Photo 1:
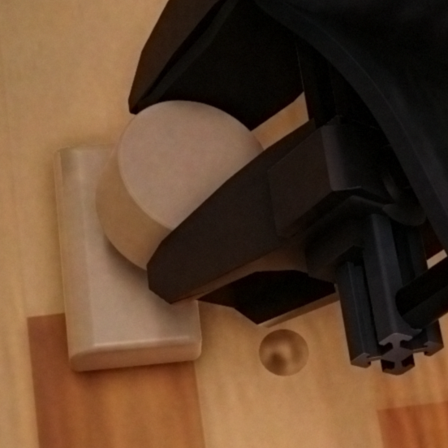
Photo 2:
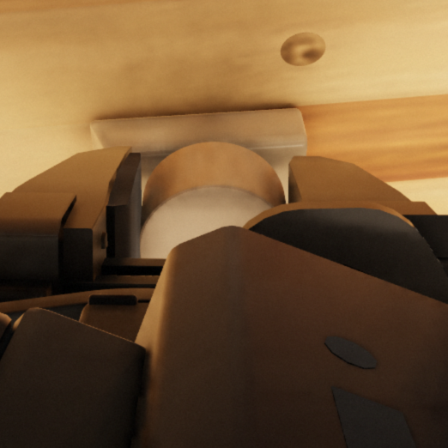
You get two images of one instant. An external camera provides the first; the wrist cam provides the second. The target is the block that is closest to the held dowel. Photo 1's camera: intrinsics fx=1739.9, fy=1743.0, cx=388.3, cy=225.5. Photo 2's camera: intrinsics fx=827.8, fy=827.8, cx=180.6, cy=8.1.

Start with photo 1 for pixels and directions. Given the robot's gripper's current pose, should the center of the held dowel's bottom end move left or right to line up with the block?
Left

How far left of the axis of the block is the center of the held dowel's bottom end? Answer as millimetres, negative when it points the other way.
-7.3

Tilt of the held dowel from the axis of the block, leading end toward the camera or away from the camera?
Toward

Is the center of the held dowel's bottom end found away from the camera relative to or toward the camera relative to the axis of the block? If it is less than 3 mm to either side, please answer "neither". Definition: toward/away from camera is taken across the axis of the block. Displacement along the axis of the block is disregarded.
neither

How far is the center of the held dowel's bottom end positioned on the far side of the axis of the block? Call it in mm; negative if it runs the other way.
0.6

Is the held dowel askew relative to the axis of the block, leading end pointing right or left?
Left

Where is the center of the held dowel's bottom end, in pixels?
[171, 211]

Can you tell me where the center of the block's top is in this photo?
[129, 240]

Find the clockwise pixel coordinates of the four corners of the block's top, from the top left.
[60, 143], [177, 134], [201, 340], [78, 352]

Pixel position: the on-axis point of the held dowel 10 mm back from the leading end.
[189, 181]

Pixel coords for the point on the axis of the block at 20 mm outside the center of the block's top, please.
[127, 189]

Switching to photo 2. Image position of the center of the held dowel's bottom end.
[213, 201]

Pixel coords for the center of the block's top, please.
[208, 182]

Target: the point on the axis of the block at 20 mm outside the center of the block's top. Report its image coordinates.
[218, 268]

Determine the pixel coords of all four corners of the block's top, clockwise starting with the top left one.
[106, 156], [309, 142], [302, 206], [114, 220]

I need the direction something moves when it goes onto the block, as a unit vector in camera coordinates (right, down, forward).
[-0.07, -0.64, 0.77]

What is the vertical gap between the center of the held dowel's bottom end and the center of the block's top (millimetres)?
10.2 mm

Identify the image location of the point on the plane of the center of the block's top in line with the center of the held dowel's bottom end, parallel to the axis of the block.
[208, 159]

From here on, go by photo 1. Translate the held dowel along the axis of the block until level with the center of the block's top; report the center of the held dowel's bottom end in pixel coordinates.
[171, 236]
